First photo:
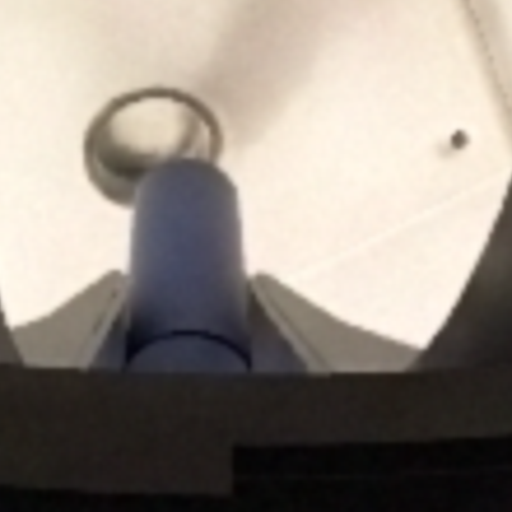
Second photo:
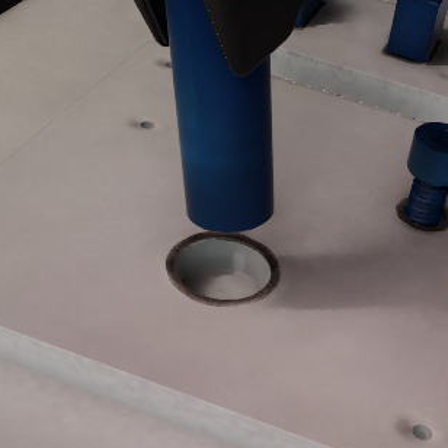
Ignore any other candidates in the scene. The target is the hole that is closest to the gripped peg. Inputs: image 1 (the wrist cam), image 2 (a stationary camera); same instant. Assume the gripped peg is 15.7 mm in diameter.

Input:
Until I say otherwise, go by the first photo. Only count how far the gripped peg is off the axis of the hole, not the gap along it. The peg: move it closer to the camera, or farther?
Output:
Closer

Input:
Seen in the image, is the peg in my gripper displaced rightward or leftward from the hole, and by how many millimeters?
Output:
Rightward, 1.5 mm

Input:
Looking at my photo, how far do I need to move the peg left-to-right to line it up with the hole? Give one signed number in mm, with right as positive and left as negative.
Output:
-1.5 mm

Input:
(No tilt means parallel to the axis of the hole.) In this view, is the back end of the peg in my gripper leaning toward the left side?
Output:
Yes

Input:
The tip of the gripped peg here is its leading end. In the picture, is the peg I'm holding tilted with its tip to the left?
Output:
No

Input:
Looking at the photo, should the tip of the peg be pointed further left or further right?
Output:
It should be pointed further left.
